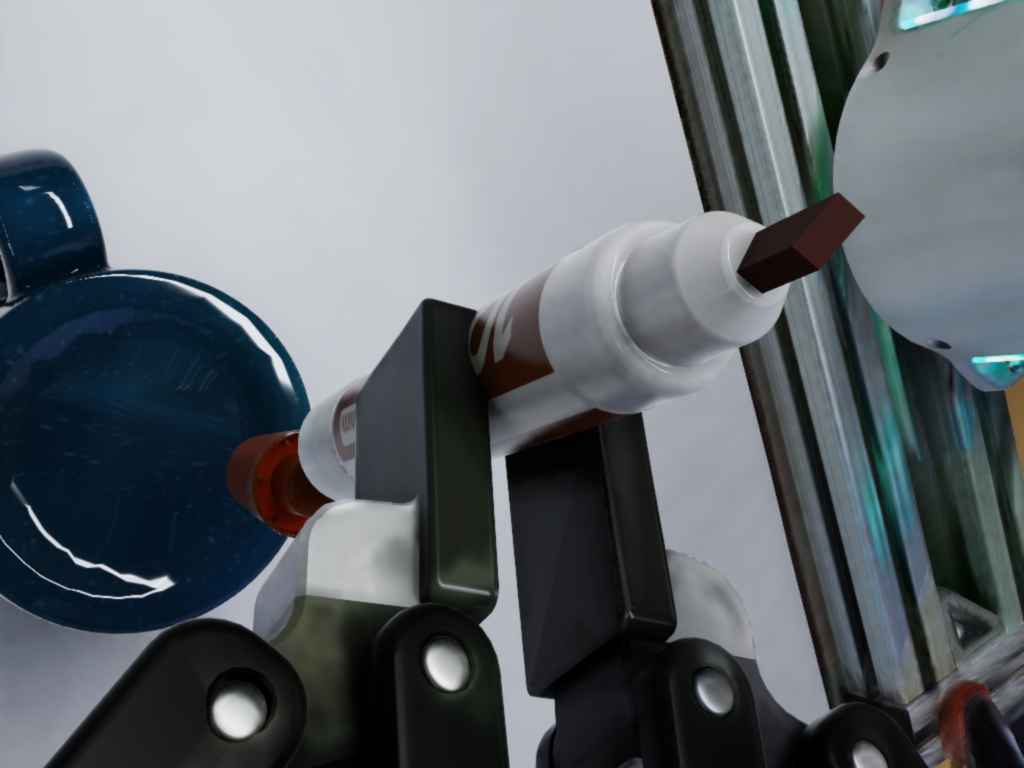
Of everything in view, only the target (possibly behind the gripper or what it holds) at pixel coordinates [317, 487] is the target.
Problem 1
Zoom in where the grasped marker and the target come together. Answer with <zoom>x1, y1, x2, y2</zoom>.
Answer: <zoom>240, 330, 470, 560</zoom>
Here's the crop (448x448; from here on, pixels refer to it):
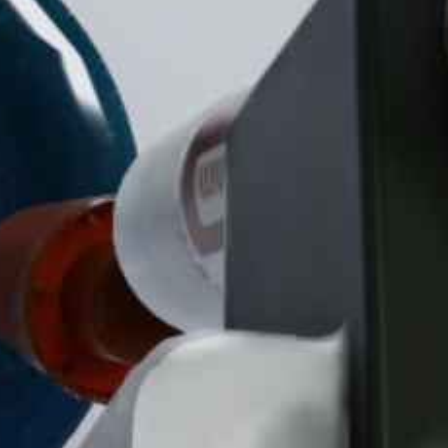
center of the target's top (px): (150, 306)
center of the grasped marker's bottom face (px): (217, 230)
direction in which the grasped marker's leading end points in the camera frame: [-0.45, 0.20, 0.87]
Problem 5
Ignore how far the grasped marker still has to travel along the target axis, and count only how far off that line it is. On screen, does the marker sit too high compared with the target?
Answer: Yes
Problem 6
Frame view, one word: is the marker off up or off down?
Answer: up
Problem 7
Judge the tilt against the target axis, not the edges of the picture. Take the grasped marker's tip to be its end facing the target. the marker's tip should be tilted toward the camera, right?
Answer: yes
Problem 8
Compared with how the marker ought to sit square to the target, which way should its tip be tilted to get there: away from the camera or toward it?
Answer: Toward it
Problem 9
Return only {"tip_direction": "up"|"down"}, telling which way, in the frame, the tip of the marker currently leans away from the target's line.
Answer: {"tip_direction": "down"}
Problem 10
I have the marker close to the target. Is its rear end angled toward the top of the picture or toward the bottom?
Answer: Top
